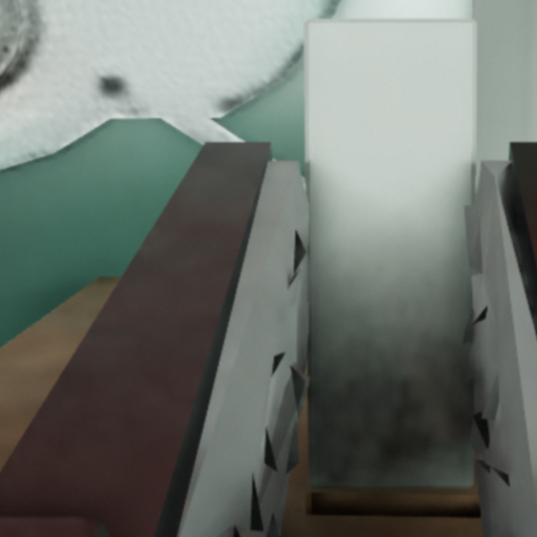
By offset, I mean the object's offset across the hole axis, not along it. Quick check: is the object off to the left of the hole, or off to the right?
It's off to the left.

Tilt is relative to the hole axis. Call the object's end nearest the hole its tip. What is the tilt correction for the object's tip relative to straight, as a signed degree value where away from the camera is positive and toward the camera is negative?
+2.7°

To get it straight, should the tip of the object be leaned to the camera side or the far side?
Lean it 2.7° to the far side.
